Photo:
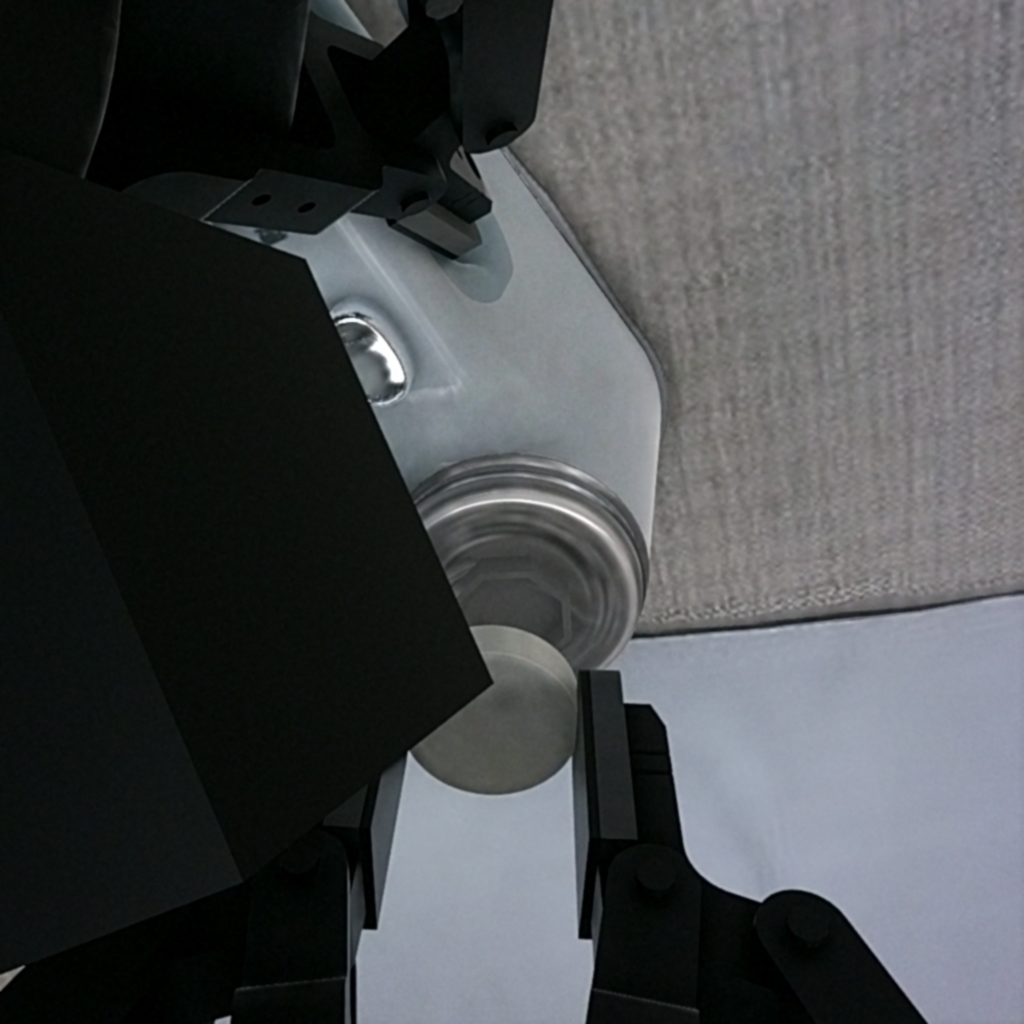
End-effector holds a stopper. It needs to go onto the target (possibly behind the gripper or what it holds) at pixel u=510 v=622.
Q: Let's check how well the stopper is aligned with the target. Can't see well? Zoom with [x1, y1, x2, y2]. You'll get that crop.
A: [320, 490, 660, 830]
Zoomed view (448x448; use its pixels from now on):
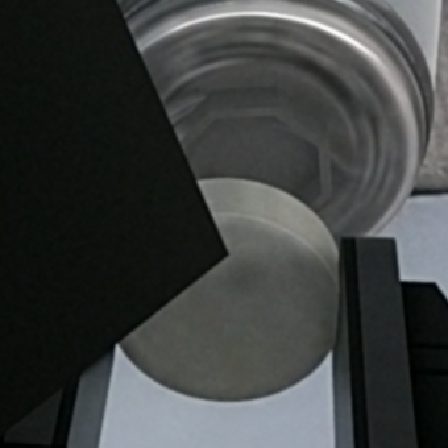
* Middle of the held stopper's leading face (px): (227, 274)
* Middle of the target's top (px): (251, 174)
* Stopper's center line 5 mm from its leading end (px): (225, 297)
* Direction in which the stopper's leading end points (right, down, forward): [0.03, -0.45, 0.89]
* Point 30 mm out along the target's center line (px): (243, 312)
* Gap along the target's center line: 22.5 mm
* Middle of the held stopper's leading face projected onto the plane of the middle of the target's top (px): (234, 174)
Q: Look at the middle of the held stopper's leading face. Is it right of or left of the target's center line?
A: Left
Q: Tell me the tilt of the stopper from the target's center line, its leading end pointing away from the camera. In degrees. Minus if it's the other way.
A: +3
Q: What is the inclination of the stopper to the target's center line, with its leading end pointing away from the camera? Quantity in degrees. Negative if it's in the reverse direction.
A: +3
